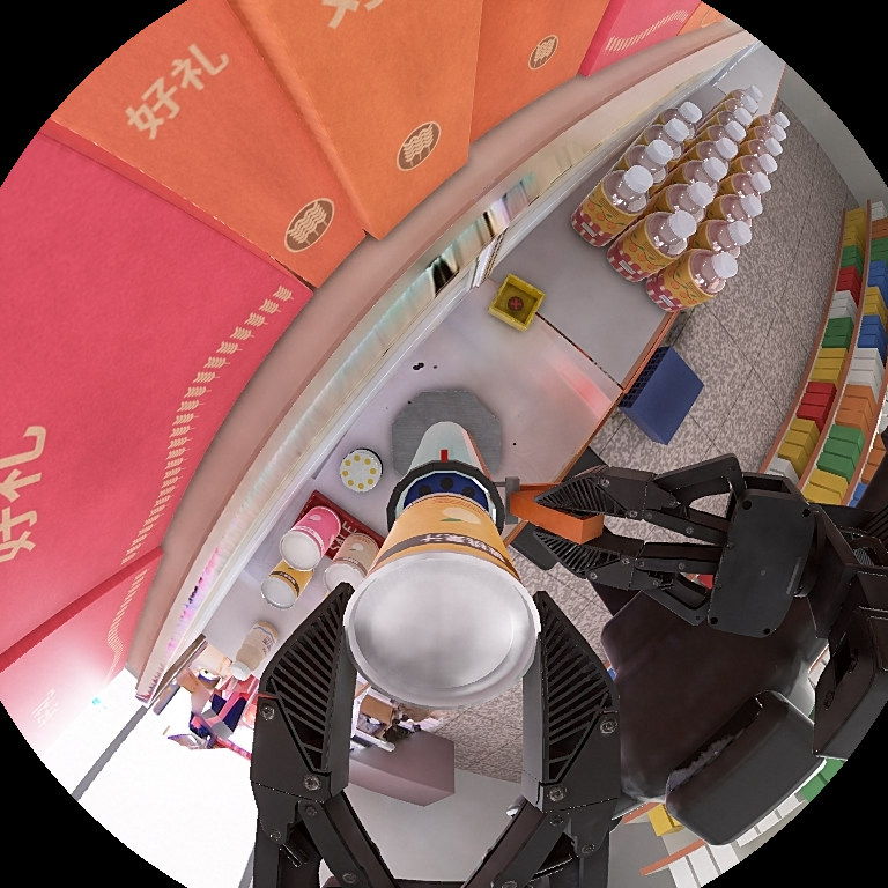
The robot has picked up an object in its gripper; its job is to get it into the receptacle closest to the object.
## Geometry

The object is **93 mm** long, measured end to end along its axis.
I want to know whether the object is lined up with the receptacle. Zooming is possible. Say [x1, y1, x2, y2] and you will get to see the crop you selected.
[310, 410, 620, 720]
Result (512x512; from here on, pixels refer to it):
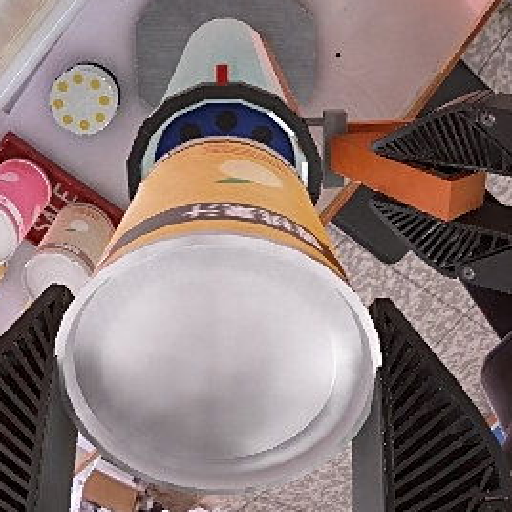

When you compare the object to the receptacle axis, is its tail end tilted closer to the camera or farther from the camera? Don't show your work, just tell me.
Closer

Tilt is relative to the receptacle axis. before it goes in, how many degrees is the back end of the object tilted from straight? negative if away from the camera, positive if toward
+7°
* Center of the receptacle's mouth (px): [224, 179]
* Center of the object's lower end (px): [222, 224]
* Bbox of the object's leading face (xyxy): [131, 135, 313, 305]
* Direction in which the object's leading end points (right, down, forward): [0.01, -0.05, 1.00]
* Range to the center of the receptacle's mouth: 23.3 cm
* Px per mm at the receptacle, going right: 2.5
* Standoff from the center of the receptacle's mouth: 40 mm
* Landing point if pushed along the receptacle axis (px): [223, 180]
